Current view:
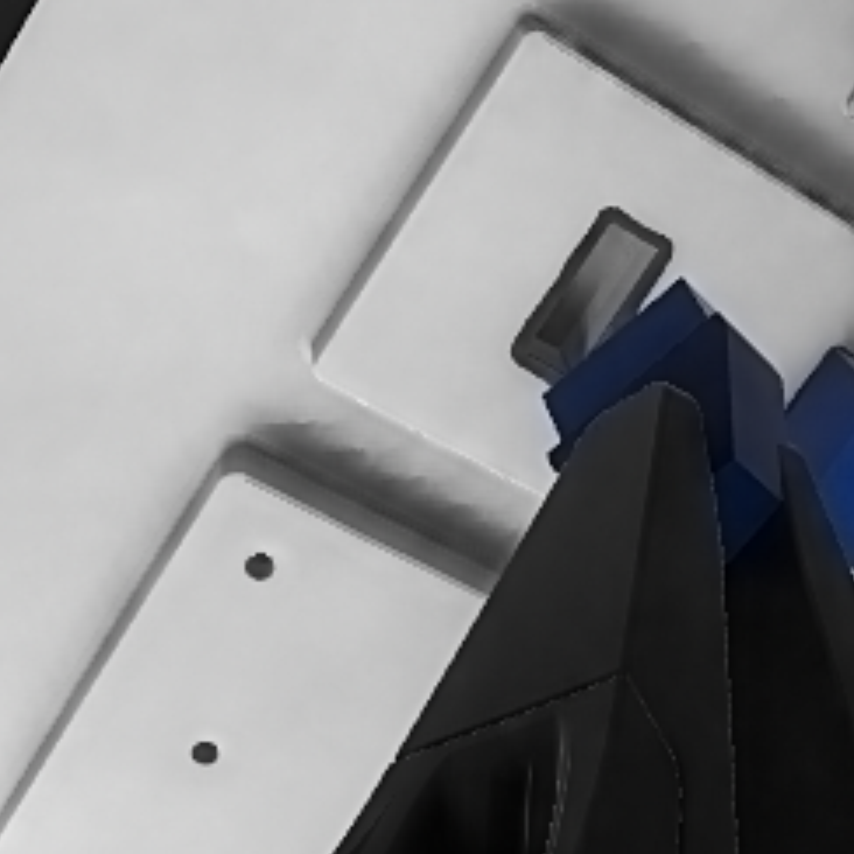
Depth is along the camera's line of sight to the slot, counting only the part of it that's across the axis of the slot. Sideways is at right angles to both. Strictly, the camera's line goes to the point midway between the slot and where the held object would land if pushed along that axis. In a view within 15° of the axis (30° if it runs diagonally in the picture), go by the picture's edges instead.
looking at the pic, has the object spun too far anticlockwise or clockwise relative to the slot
clockwise
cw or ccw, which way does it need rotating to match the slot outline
ccw
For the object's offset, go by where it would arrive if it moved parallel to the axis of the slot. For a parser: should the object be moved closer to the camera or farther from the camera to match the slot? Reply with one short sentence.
It should be moved farther from the camera.
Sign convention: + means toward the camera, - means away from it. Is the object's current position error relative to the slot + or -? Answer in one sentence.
The error is +.
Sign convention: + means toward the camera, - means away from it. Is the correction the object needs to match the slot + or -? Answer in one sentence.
The correction is -.
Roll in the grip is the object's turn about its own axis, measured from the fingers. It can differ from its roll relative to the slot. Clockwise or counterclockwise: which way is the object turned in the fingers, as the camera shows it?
clockwise
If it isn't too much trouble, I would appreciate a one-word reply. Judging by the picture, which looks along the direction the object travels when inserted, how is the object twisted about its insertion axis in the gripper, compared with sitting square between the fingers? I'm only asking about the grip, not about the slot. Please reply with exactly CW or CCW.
CW
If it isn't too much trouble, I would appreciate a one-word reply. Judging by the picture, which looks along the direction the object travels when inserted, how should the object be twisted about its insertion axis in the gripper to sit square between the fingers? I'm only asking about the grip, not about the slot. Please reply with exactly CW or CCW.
CCW
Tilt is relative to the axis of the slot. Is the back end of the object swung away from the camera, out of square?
Yes
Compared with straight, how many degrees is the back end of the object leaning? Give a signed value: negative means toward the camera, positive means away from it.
+13°
